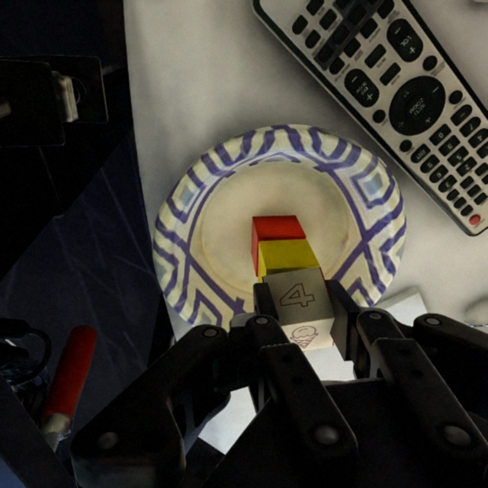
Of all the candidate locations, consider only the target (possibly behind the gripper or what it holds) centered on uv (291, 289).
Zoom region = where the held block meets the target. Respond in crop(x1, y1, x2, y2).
crop(220, 230, 370, 380)
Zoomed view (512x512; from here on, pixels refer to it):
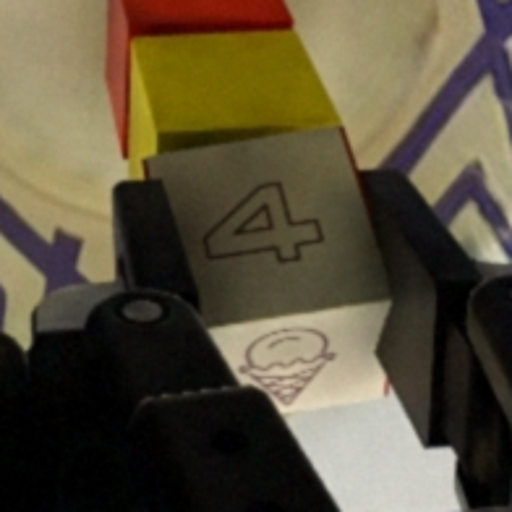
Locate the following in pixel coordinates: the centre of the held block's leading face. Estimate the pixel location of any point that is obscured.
(244,195)
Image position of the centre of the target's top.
(244,202)
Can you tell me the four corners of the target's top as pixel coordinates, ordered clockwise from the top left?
(156,132), (344,121), (326,266), (151,279)
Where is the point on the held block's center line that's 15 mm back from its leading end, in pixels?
(264,280)
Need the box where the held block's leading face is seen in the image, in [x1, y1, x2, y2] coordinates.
[139, 122, 343, 260]
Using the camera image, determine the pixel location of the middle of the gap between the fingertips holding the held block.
(252,231)
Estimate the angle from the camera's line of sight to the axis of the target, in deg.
40
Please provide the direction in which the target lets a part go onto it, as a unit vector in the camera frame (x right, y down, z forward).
[-0.10, -0.51, 0.85]
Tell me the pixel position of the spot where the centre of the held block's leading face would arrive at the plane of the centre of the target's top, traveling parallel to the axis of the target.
(237,173)
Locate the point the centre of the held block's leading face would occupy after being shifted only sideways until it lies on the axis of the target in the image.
(252,225)
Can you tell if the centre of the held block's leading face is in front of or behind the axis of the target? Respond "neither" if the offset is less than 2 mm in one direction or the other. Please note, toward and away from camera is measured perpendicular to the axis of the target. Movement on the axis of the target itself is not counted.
in front
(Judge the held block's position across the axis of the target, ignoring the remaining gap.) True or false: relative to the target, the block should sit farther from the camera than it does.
True
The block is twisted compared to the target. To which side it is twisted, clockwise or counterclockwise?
Counterclockwise
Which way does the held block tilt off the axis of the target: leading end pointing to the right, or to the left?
right
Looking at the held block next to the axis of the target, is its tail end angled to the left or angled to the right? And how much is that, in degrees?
5° left
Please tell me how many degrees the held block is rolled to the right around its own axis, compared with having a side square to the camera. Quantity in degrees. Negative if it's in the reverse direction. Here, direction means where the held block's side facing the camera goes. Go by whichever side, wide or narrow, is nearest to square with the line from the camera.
5
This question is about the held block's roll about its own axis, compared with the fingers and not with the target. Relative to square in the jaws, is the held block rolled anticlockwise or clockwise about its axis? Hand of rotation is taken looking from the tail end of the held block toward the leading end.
anticlockwise
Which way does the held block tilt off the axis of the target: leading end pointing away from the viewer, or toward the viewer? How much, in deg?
15° toward
